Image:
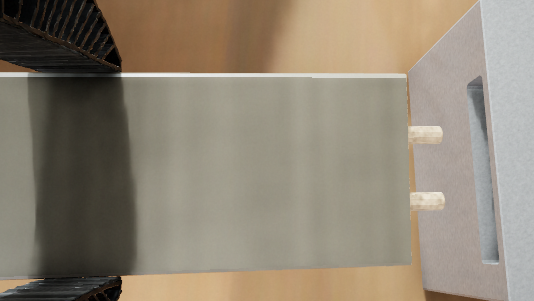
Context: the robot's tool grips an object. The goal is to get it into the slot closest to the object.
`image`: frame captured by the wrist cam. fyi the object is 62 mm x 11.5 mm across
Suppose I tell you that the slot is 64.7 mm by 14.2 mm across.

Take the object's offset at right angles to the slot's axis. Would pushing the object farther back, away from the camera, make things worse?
No
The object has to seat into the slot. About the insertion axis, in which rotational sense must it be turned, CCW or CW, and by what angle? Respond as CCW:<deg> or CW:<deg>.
CCW:8
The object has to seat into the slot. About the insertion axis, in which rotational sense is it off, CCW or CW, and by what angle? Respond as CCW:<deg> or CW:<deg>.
CW:8
